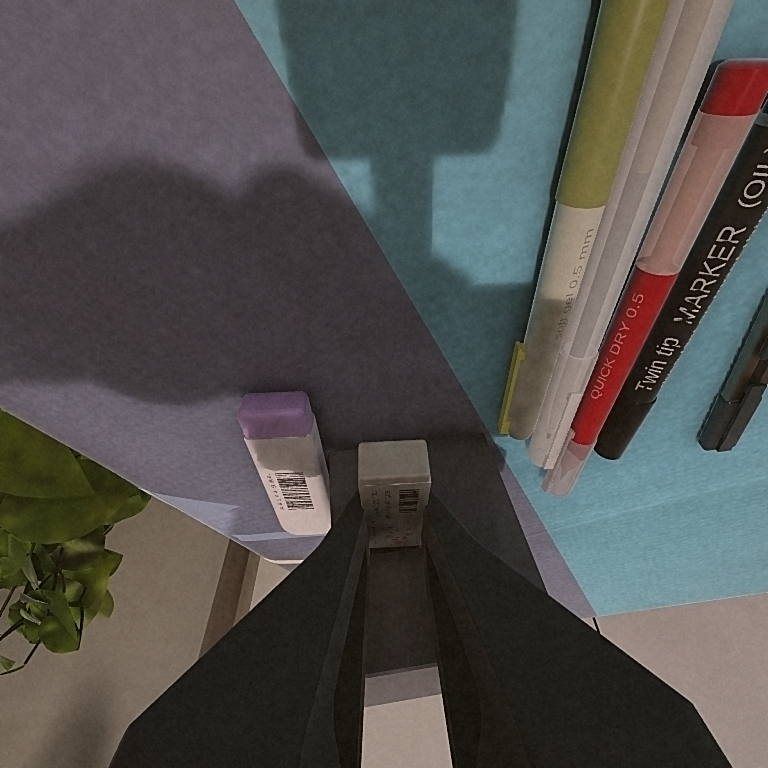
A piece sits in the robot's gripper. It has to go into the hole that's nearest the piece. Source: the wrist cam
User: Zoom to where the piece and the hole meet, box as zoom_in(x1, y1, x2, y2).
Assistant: zoom_in(270, 350, 540, 620)
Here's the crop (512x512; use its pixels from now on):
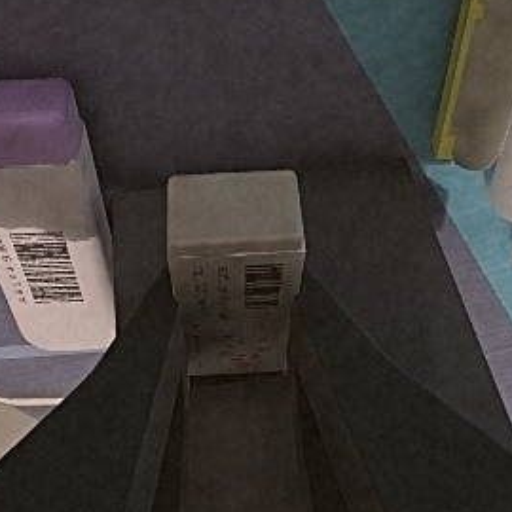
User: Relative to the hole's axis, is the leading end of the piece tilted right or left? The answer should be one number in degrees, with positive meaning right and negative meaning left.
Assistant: -1
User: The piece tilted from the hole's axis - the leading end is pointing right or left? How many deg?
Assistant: Left, 1 degree
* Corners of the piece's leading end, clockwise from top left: [188, 321], [277, 316], [282, 372], [189, 377]
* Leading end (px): [234, 346]
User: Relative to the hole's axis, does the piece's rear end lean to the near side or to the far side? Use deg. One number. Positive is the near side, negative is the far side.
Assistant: 8
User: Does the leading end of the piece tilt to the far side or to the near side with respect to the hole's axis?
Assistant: Far side
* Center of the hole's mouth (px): [238, 343]
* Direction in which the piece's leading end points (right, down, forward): [0.02, 0.62, 0.79]
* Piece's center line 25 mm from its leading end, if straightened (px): [231, 268]
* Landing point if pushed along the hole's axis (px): [234, 355]
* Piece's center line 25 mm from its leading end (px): [234, 289]
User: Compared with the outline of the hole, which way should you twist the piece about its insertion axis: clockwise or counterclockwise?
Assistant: Twist it counterclockwise.
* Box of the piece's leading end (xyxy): [188, 316, 282, 377]
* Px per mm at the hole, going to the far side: 5.5
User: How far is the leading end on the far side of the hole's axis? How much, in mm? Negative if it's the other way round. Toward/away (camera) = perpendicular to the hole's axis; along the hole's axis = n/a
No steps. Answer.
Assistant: -2
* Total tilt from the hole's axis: 8 degrees
